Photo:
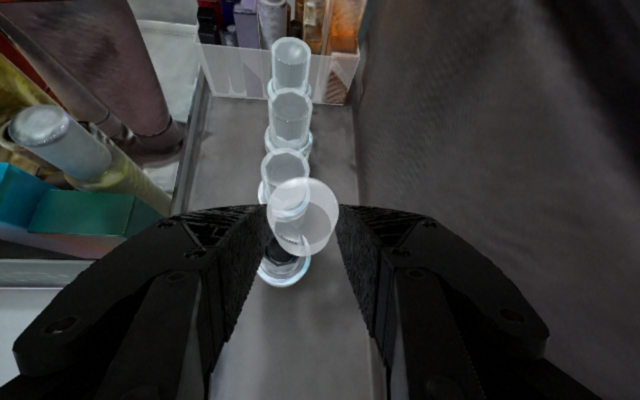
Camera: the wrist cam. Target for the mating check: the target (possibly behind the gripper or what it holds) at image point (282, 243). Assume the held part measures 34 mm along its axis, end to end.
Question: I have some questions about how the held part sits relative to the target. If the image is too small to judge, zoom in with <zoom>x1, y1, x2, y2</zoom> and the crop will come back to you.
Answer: <zoom>220, 150, 380, 310</zoom>
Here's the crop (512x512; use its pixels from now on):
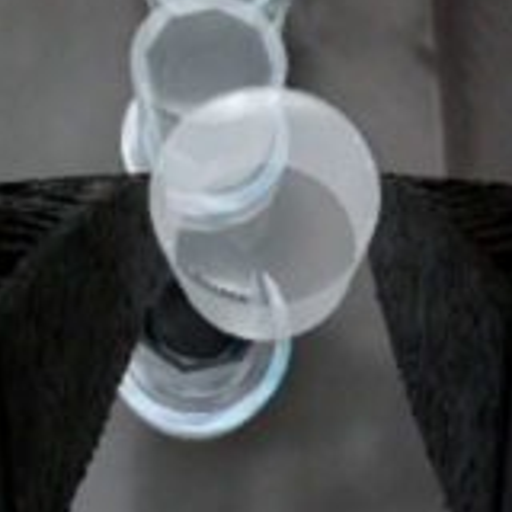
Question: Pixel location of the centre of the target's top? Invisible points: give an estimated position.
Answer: [200, 300]
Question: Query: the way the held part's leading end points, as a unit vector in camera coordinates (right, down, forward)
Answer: [-0.06, 0.34, 0.94]
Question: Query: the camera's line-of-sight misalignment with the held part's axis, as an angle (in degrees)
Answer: 13.7
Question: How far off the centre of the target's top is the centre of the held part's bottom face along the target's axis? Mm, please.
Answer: Hard to tell when looking along the axis: about 7 to 23 mm. A look from the side would settle it.
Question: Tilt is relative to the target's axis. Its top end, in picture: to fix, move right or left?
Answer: right
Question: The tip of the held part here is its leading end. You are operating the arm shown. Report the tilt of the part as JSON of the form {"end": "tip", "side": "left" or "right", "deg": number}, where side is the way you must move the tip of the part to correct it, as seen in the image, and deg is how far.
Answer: {"end": "tip", "side": "left", "deg": 4.8}
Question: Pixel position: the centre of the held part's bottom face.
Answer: [266, 249]
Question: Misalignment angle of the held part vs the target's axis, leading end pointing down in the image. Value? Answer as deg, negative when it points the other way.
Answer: -1.7
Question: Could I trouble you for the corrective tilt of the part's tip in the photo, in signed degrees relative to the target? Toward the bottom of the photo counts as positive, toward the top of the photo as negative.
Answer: +1.7°
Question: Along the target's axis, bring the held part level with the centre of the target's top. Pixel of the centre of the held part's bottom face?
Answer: [261, 263]
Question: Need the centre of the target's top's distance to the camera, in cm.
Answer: 15.2 cm
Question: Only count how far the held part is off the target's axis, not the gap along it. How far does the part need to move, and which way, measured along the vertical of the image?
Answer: 7.2 mm toward the bottom
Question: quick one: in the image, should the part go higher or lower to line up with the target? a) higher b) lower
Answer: b
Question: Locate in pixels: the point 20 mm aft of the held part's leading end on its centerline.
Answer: [265, 217]
